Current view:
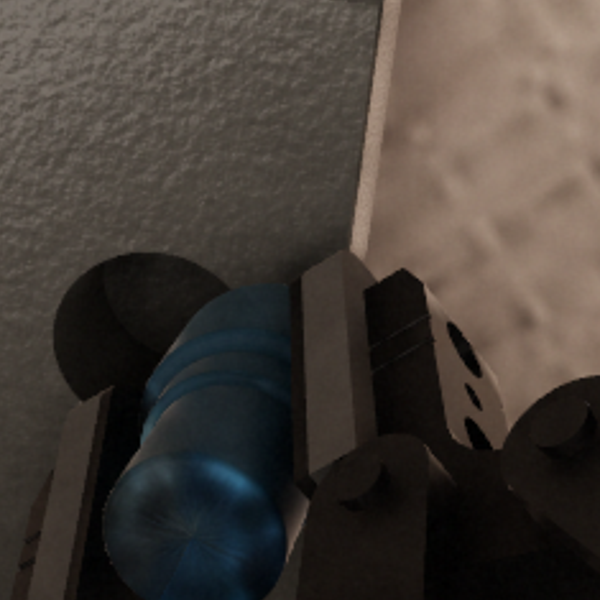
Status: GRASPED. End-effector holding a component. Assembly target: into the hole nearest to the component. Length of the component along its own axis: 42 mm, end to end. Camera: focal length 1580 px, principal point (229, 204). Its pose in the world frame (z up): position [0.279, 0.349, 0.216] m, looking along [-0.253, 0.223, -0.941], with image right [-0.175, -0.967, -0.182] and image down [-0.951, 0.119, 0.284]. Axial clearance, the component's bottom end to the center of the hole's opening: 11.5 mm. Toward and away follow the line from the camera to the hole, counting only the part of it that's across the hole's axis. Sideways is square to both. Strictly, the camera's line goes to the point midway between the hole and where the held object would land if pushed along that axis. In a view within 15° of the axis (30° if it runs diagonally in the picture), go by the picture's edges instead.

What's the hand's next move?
Shift the component 15.2 mm to the left and 9.2 mm away from the viewer. Then push it straight in.
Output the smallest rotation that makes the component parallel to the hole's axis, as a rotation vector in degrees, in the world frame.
[0, -2, 0]
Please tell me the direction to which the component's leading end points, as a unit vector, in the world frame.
[-0.03, -0.01, -1.00]
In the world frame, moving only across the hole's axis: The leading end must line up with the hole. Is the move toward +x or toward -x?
+x
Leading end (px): (278, 377)
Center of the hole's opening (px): (153, 345)
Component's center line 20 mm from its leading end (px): (247, 445)
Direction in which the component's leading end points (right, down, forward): [0.19, -0.26, 0.95]
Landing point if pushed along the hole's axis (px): (292, 341)
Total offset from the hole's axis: 17.8 mm
